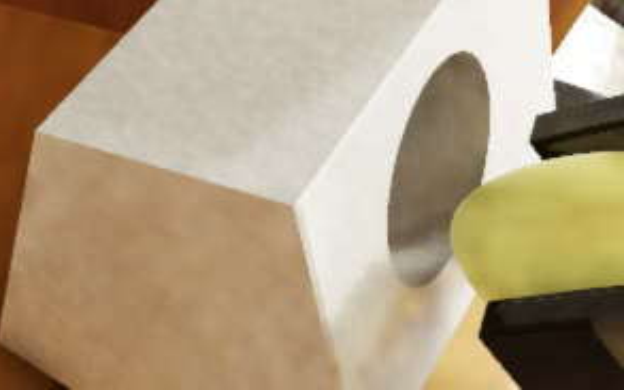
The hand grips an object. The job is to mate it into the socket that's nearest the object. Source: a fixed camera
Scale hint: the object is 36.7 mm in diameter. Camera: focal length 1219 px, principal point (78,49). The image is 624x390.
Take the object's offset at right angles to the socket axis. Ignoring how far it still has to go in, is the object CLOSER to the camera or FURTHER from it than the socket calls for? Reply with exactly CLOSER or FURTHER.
FURTHER
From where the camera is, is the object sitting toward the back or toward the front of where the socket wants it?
back
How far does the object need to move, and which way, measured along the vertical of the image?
7.7 mm toward the top
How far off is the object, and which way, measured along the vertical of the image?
7.7 mm toward the bottom
